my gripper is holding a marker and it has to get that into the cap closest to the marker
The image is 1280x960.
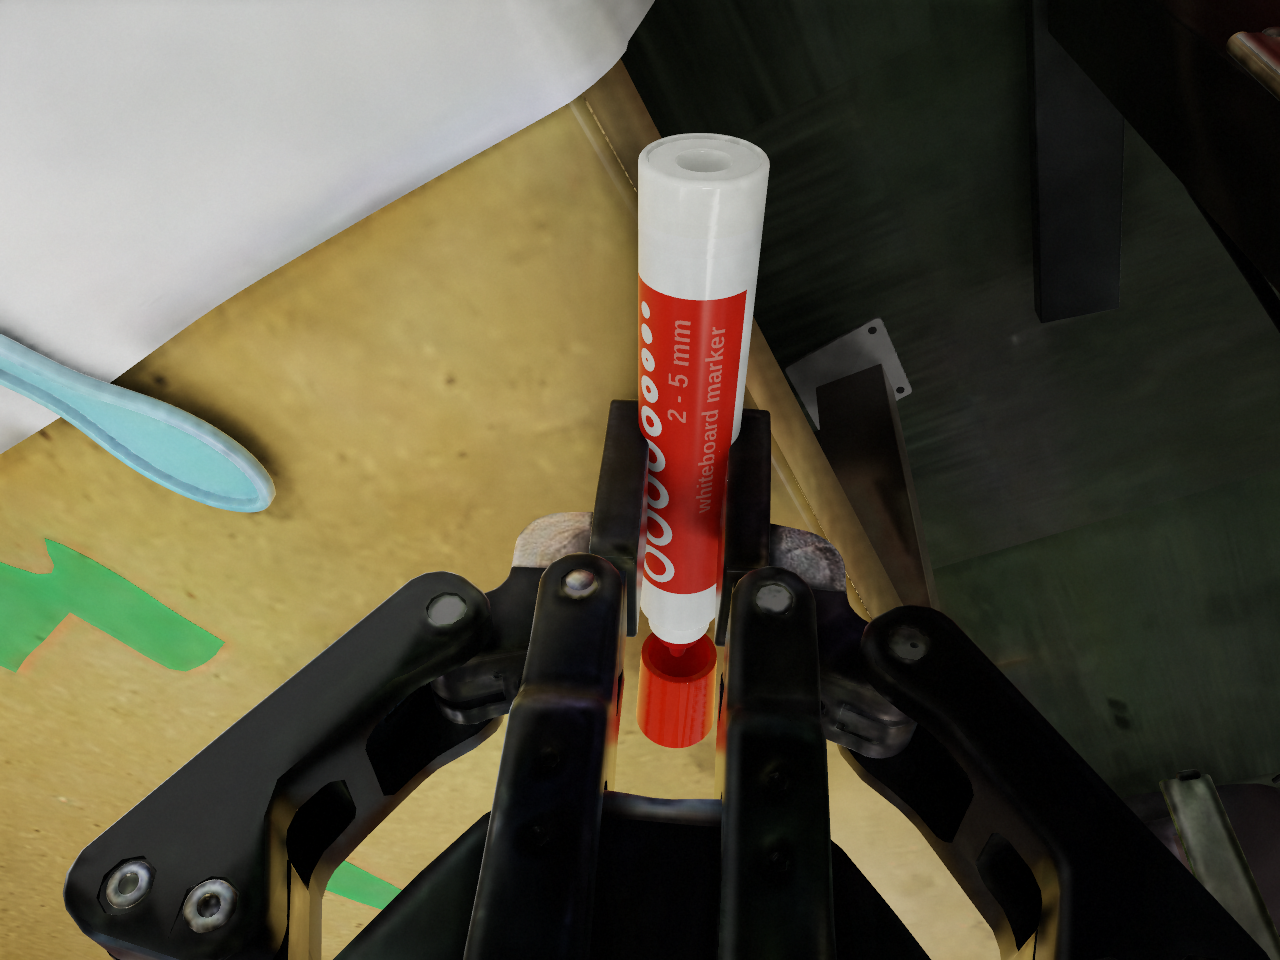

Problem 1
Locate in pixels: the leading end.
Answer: [677, 650]
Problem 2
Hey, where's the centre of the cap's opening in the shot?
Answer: [679, 652]
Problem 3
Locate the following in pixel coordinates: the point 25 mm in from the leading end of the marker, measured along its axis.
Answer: [681, 569]
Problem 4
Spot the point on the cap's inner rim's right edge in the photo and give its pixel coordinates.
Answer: [710, 654]
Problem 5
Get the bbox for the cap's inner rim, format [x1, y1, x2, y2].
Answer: [648, 628, 710, 677]
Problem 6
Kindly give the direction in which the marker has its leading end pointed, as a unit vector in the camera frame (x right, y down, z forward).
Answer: [-0.01, 0.76, 0.66]
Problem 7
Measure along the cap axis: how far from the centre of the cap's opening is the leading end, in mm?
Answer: 2.8 mm
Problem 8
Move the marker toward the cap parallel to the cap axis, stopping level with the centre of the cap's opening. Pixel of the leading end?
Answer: [676, 659]
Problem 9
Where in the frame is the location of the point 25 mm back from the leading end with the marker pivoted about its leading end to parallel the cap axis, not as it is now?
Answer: [682, 568]
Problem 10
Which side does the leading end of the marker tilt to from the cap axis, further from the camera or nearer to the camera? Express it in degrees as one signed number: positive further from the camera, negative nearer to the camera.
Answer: +1
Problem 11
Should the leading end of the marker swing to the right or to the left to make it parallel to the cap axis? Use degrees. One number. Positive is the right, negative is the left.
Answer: 0
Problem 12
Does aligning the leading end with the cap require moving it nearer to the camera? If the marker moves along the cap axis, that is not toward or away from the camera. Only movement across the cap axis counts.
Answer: no
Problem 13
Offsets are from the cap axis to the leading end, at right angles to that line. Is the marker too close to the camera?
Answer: Yes.
